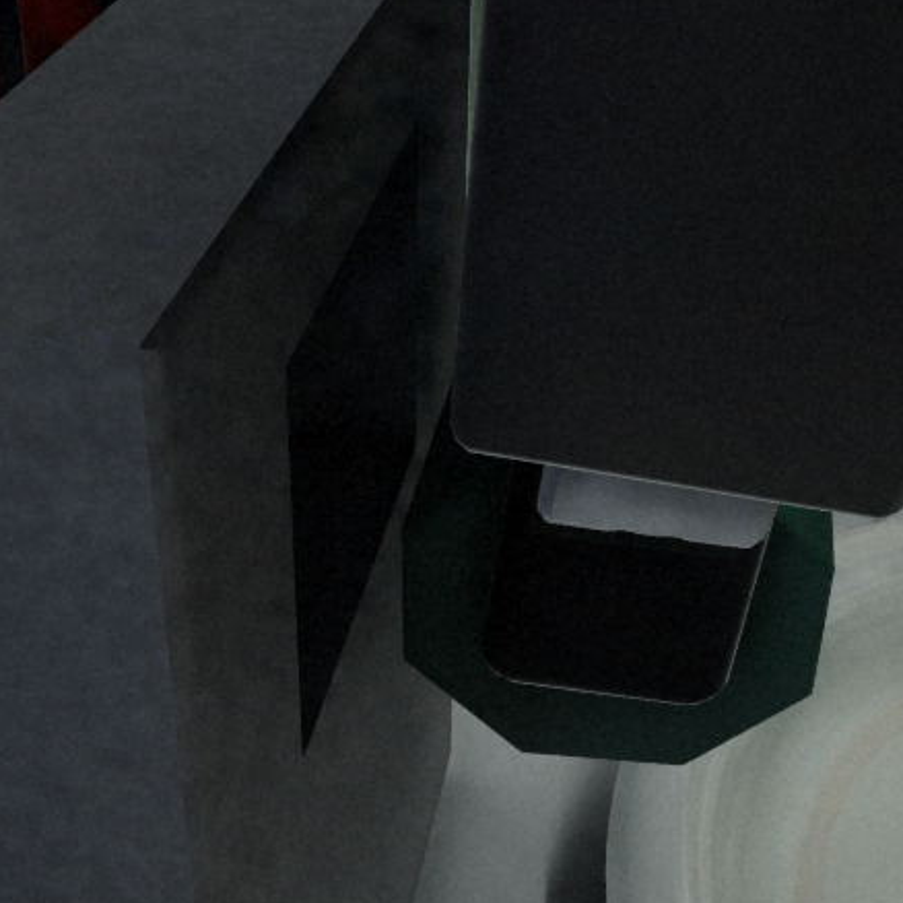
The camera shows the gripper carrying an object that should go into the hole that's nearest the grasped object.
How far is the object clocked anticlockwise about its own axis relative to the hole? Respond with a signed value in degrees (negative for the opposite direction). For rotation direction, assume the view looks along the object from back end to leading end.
1
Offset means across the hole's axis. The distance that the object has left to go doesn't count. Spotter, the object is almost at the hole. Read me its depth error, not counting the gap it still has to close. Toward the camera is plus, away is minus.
-21.0 mm
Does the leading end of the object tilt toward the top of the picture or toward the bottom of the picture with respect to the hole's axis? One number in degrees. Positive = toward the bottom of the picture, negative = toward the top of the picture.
1
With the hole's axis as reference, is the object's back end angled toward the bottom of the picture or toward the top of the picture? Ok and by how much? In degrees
1° up
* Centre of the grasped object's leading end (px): [446, 456]
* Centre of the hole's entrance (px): [364, 415]
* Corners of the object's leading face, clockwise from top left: [483, 274], [481, 409], [401, 674], [398, 520]
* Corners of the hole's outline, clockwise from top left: [419, 115], [415, 446], [302, 761], [285, 366]
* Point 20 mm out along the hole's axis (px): [592, 439]
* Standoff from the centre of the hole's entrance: 0.0044 m
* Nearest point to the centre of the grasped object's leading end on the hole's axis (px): [415, 420]
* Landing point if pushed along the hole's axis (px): [402, 452]
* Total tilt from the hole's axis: 1°
